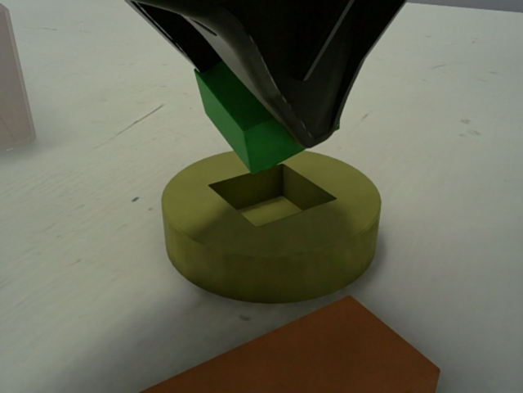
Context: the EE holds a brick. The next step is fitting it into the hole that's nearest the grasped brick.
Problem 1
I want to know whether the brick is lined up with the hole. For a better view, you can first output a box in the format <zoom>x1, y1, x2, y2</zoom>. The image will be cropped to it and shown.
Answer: <zoom>150, 50, 390, 290</zoom>
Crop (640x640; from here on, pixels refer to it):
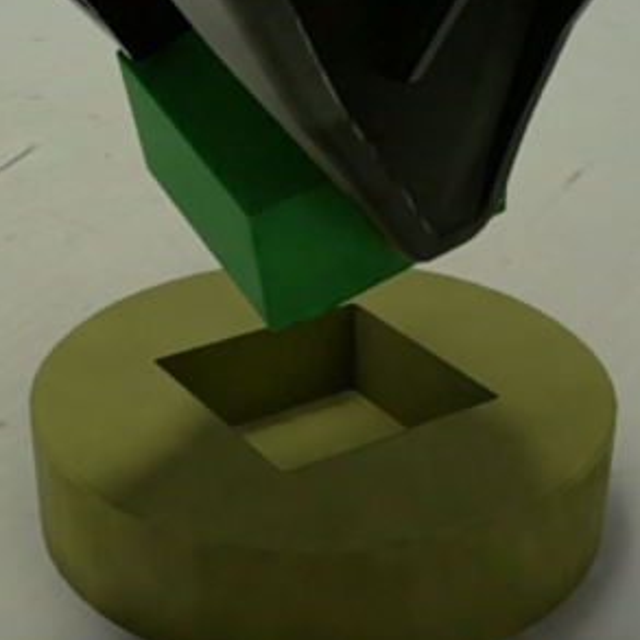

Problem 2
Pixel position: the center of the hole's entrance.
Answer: (322,378)

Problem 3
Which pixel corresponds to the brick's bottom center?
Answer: (325,216)

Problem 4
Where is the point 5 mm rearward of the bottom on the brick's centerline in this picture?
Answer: (321,188)

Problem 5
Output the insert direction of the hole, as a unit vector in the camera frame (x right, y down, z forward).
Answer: [0.00, 0.87, 0.49]

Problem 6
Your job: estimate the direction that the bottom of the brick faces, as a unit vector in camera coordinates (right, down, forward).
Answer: [0.11, 0.59, 0.80]

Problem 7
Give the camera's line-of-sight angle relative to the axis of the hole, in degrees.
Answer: 61 deg

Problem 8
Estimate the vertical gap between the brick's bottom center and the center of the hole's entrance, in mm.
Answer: 22.7 mm

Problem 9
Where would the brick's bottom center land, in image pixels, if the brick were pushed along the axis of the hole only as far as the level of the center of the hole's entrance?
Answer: (323,378)

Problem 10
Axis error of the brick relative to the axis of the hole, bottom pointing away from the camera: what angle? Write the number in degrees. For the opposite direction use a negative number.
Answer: 25

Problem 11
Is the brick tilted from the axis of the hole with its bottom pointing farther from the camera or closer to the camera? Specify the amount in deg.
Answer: Farther, 25 deg

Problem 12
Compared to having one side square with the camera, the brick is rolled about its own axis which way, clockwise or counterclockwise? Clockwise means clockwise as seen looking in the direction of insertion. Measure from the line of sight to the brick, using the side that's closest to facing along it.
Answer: Counterclockwise

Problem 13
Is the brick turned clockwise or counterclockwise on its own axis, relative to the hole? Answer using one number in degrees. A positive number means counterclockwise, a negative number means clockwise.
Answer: -4

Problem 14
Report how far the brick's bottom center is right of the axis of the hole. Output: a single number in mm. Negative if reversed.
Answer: 0.1

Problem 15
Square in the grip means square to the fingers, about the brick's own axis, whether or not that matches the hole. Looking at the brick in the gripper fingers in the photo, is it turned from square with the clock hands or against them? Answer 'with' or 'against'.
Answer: with

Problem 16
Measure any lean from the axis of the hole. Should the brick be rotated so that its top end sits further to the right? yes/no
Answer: yes

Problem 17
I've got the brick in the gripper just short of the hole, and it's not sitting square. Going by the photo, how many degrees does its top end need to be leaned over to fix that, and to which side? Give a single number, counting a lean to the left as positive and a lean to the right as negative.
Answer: -6°

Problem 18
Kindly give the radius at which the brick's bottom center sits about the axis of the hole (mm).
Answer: 0.2 mm
